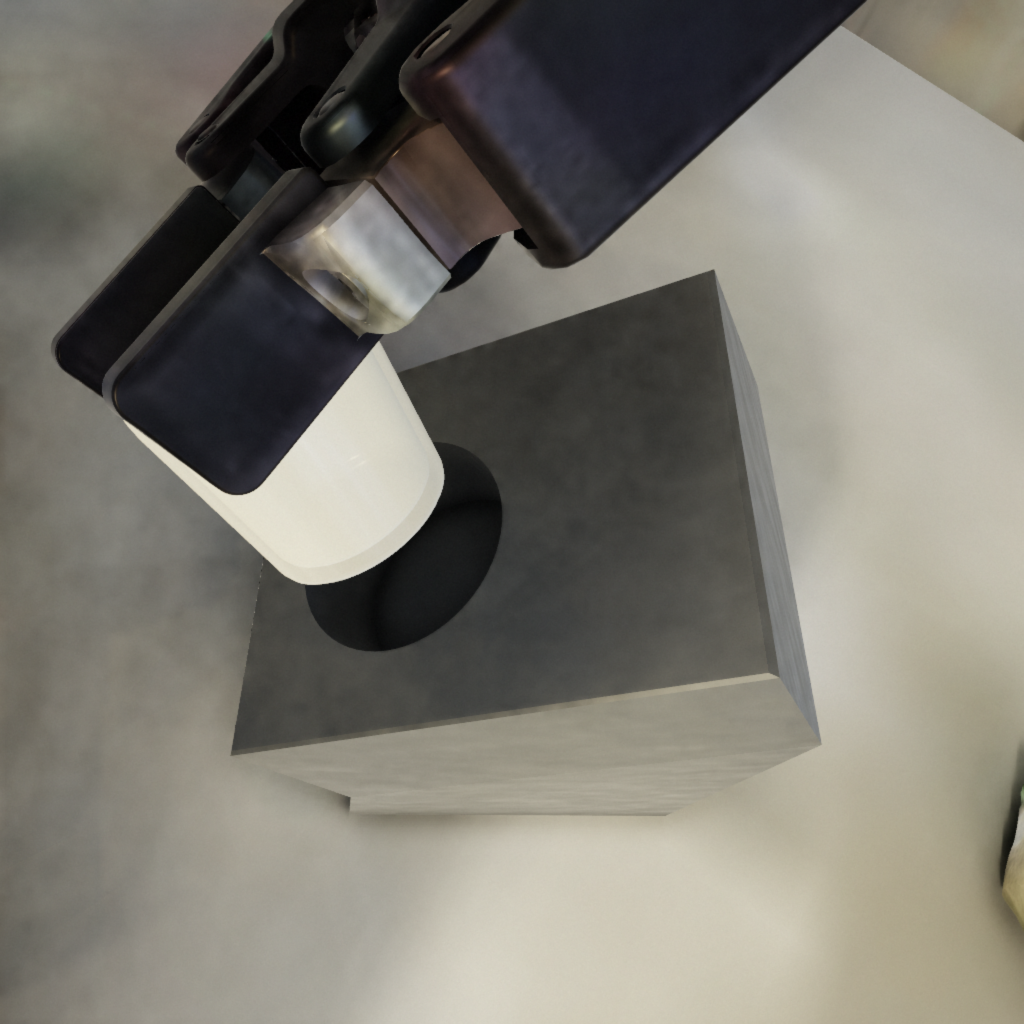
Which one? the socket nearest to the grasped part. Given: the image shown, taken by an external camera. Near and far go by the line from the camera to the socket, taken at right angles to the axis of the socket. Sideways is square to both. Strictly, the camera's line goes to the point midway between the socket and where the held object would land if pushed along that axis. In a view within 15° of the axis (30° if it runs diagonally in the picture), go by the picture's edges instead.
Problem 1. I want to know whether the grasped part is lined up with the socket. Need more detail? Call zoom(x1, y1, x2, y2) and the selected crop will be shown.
zoom(170, 320, 580, 730)
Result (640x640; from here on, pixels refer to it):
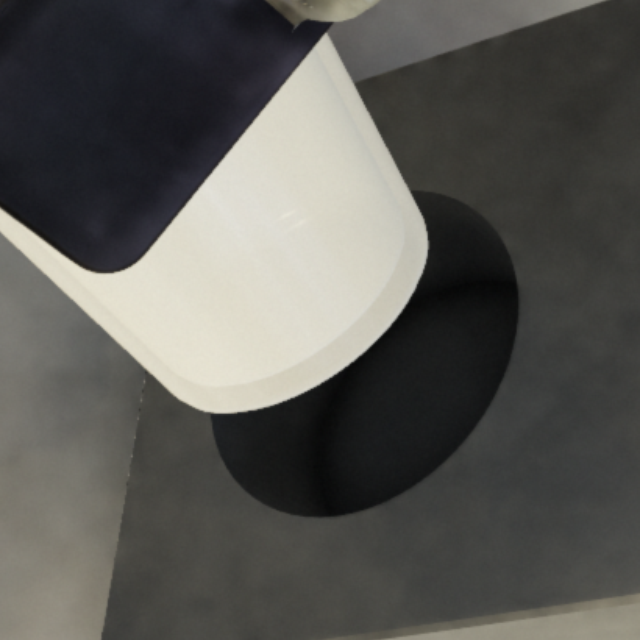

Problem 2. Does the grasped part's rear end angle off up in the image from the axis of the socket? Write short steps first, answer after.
Leading end at (305, 311)
10 mm back along its center line: (257, 246)
If it were straight, that would be at (253, 269)
The difference has a component of 20.4 px up in the image
At about 9.33 px/mm, that's 20.4 / 9.33 = 2.2 mm
Its rear end leans asin(2.2 / 10) = 13° that way, so its leading end points down in the image
Answer: Yes

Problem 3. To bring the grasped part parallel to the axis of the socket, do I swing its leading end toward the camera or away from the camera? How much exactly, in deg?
Away, 15°

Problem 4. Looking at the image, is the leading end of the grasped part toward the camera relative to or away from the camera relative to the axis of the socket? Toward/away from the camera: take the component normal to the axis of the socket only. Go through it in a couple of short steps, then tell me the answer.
Leading end at (305, 311), socket at (357, 344)
Gap along the axis ≈ 5.8 mm
Pushed straight in, it lands at (333, 333)
Its miss has a component of 25.5 px away from the camera
Scale that way ≈ 6.3 px/mm
Offset = 25.5 / 6.3 = 4.0 mm
Answer: Away
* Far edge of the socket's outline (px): (262, 269)
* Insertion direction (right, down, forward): [0.43, 0.46, 0.78]
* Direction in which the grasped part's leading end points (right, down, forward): [0.44, 0.71, 0.55]
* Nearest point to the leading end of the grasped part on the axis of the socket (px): (329, 322)
